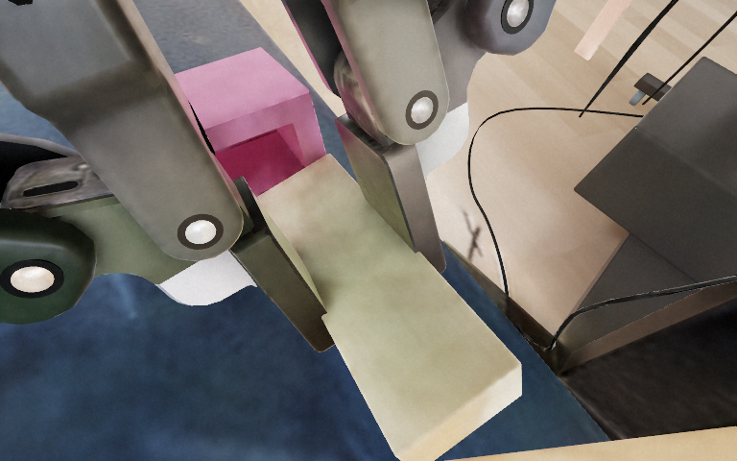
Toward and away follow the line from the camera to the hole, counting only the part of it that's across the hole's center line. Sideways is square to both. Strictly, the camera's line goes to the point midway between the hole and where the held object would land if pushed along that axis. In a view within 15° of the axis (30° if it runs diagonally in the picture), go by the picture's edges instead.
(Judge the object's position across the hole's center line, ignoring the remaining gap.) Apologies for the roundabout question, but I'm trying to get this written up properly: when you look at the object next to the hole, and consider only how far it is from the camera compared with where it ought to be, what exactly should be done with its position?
Move it closer to the camera
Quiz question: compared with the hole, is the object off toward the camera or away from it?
Away from it
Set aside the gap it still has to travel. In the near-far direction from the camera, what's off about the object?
It's too far from the camera.
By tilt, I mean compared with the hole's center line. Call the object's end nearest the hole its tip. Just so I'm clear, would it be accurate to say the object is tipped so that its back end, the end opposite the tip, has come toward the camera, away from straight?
No
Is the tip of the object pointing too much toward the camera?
Yes
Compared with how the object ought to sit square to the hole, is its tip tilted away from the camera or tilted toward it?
Toward it
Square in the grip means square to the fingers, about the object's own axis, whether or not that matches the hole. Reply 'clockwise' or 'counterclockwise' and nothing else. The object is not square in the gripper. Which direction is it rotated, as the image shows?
counterclockwise
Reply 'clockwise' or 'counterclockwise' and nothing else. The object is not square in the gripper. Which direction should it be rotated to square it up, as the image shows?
clockwise
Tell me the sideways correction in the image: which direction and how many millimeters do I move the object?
Left, 6.9 mm
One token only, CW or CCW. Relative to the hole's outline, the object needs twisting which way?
CW
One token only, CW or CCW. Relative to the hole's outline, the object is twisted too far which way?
CCW
